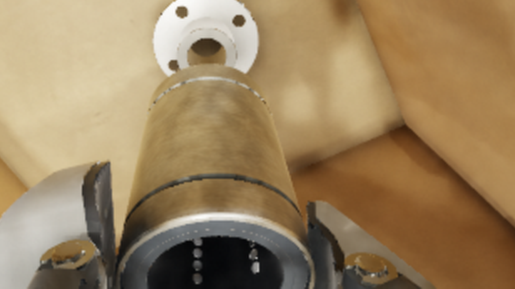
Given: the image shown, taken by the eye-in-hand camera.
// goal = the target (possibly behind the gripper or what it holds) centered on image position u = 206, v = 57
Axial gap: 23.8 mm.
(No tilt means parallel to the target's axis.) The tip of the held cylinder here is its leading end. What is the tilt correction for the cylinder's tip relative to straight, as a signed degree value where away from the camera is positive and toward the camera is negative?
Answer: +8°

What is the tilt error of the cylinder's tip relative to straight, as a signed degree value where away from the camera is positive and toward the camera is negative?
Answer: -8°

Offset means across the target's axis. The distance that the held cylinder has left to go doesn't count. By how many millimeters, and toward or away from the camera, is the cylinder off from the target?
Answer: 18 mm away from the camera.

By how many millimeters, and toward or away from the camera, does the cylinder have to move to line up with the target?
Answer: 18 mm toward the camera.
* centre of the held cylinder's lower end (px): (208, 116)
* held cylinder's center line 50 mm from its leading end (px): (212, 217)
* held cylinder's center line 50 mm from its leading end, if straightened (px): (212, 200)
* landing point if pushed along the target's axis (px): (207, 91)
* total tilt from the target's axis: 8°
